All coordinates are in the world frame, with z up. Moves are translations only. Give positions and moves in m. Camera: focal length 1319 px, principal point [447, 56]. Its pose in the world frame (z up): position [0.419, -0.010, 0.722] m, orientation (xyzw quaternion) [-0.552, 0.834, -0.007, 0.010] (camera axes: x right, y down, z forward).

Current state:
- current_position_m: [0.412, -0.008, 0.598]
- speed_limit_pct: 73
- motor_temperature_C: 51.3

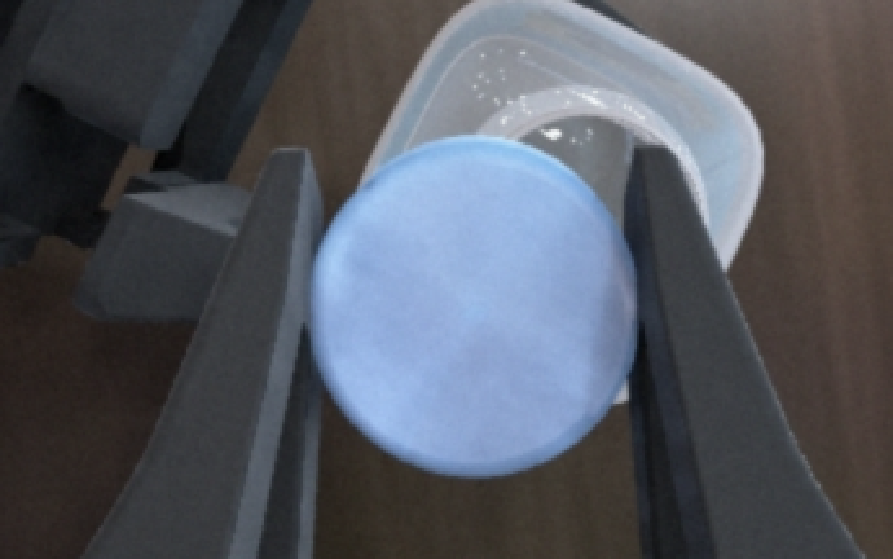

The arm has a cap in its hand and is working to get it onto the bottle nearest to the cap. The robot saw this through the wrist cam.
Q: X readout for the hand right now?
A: 0.412

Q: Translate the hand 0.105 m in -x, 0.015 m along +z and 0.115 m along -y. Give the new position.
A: [0.307, -0.123, 0.613]
